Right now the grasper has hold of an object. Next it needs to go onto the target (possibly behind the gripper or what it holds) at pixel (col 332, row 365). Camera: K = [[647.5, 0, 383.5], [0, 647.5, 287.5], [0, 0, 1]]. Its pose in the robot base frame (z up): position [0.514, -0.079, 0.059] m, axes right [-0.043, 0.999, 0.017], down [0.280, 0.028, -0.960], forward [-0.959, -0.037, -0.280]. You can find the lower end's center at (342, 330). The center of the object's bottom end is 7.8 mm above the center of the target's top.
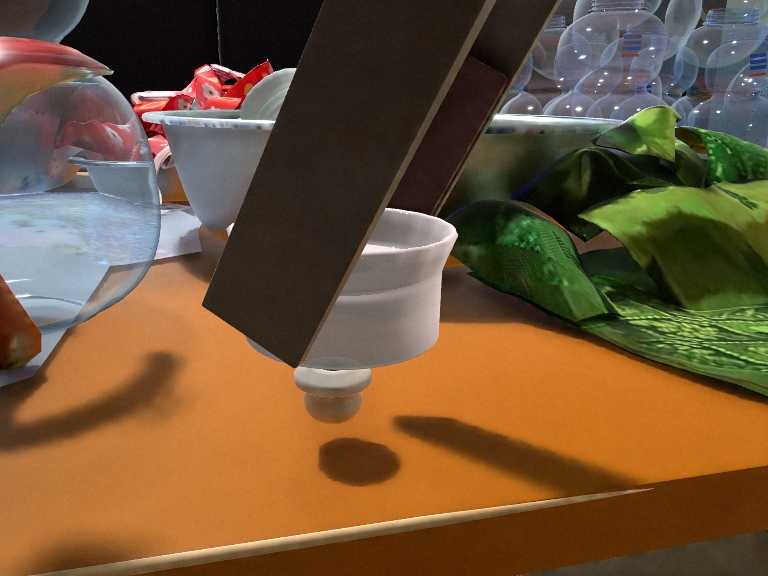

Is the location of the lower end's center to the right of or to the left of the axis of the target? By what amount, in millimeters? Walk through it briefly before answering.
Lower end at (342, 330), target at (332, 365)
Gap along the axis ≈ 7.8 mm
Pushed straight on, it lands at (342, 363)
Its miss has a component of 10.8 px to the right
Scale that way ≈ 4.55 px/mm
Offset = 10.8 / 4.55 = 2.4 mm
So: right, 2.4 mm

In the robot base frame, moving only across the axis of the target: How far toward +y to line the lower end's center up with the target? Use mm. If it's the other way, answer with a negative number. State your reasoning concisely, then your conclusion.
Move to the right ≈ -2.4 mm, along [-0.11, 0.99, 0.00]
Move further from the camera ≈ -0.8 mm, along [-0.99, -0.11, 0.00]
y: -2.4 × 0.99 + -0.8 × -0.11 = -2.3 mm
So: -2.3

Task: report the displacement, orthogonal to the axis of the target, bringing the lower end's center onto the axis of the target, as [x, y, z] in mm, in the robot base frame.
[1.1, -2.3, 0.0]

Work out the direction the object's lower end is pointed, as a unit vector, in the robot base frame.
[-0.02, -0.01, -1.00]

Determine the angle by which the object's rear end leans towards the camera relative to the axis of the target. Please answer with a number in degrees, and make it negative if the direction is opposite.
1

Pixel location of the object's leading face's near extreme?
(343, 370)

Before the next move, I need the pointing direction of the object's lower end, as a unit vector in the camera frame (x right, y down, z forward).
[-0.02, 0.95, 0.30]

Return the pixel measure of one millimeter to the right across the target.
4.6

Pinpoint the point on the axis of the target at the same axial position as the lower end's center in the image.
(331, 331)

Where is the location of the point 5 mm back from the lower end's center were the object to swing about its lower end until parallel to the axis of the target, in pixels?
(342, 308)

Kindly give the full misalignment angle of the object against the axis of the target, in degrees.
1°
